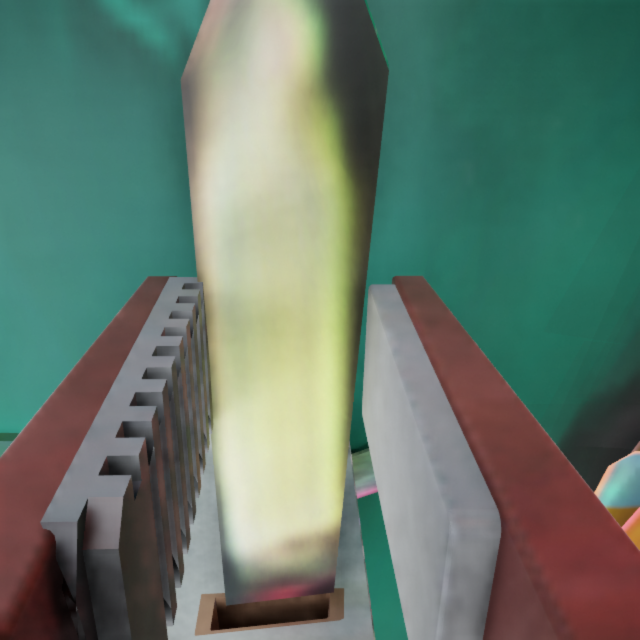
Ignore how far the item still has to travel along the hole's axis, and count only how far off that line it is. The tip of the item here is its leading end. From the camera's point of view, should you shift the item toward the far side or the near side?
The near side
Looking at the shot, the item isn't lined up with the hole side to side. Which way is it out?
Right
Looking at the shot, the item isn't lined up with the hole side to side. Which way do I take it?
Left
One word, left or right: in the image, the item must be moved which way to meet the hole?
left
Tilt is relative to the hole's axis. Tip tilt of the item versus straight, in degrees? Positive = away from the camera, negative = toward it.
-7°
